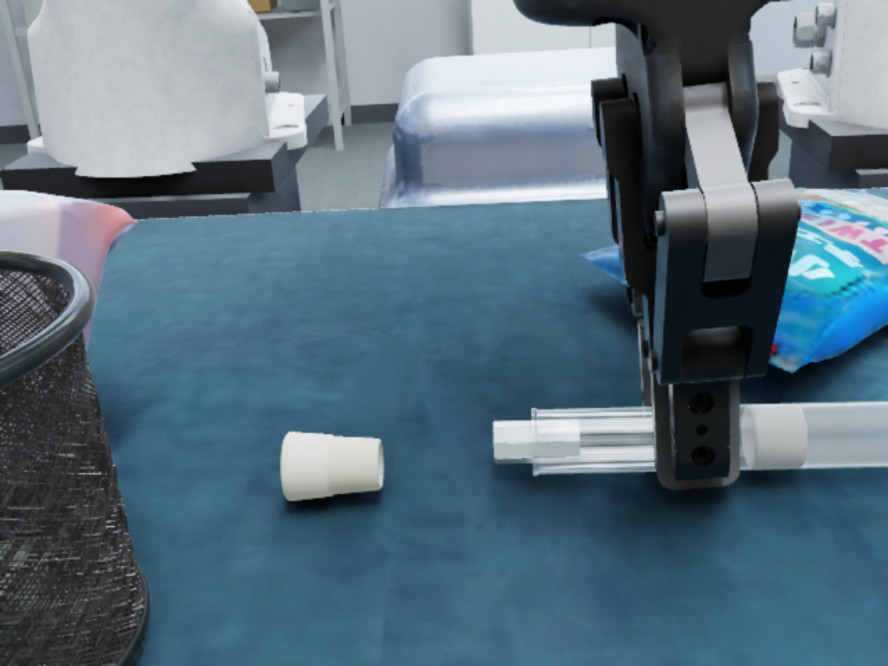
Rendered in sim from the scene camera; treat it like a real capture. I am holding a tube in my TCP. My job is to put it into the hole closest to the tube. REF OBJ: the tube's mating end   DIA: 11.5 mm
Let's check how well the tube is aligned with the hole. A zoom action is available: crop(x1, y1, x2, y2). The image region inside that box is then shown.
crop(310, 240, 680, 610)
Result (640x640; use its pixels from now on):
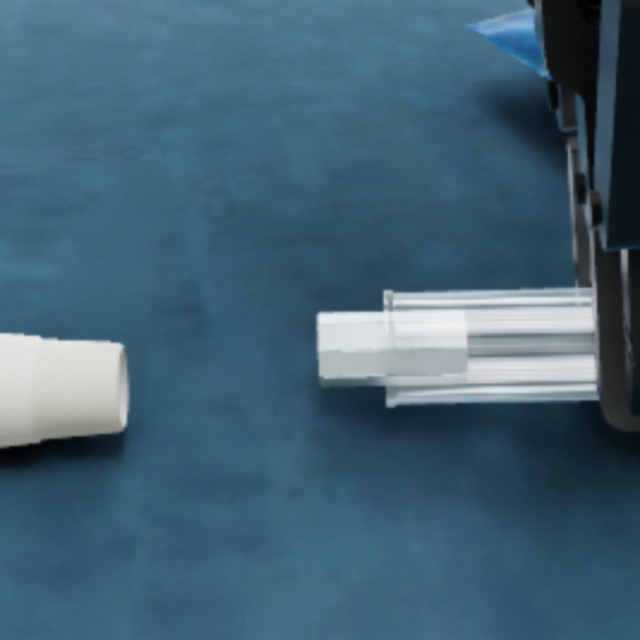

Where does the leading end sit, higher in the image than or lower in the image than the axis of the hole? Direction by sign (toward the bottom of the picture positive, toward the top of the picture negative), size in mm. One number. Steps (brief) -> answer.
Leading end at (319, 350), hole at (123, 387)
Gap along the axis ≈ 32.6 mm
Pushed straight in, it lands at (126, 355)
Its miss has a component of 32.1 px toward the top of the picture
Scale that way ≈ 6.01 px/mm
Offset = 32.1 / 6.01 = 5.3 mm
Answer: -5.3

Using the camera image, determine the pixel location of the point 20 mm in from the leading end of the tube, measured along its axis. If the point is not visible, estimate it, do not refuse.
(438, 347)

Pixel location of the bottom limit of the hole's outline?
(123, 426)

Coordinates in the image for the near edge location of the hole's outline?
(118, 387)

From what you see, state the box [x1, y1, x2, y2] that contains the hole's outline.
[118, 348, 127, 426]

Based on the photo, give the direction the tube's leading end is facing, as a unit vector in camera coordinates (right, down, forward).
[-1.00, 0.03, 0.08]

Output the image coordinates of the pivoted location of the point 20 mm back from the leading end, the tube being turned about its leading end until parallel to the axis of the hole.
(438, 347)
